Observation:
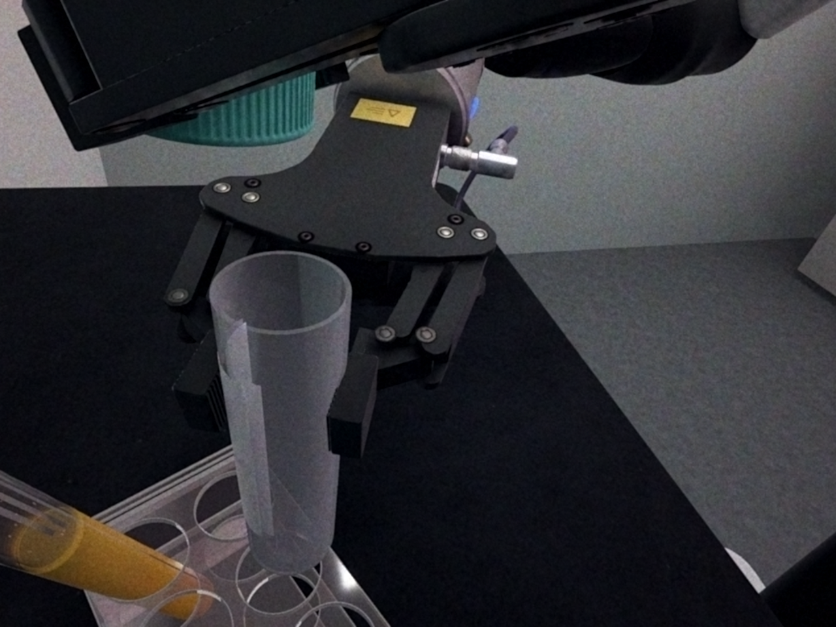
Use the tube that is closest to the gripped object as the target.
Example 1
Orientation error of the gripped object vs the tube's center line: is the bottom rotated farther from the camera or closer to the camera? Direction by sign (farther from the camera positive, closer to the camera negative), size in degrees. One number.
-3.0
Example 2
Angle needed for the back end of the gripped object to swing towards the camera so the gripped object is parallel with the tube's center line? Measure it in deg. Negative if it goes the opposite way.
+3.0
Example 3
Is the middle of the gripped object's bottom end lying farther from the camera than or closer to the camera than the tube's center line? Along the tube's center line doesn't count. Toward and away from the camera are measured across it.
Farther
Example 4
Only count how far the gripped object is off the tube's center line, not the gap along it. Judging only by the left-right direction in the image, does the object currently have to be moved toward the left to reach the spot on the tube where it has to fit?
No
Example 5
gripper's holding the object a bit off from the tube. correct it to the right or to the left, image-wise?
to the right
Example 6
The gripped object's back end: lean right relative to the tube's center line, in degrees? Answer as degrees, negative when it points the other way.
+3.1
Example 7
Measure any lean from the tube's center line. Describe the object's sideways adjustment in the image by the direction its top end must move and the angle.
Left, 3.1°
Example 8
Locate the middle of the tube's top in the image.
[282, 288]
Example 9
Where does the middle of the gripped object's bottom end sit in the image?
[215, 113]
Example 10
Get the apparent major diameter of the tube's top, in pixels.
142
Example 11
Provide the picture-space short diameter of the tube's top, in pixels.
82
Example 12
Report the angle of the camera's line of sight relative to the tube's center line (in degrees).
53.5
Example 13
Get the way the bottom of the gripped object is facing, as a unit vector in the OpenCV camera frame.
[-0.17, 0.81, 0.56]
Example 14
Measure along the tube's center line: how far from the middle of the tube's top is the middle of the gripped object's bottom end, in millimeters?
31.4 mm
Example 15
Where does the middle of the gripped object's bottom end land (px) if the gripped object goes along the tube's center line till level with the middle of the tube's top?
[231, 262]
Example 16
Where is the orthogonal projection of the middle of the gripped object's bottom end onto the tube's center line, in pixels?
[277, 137]
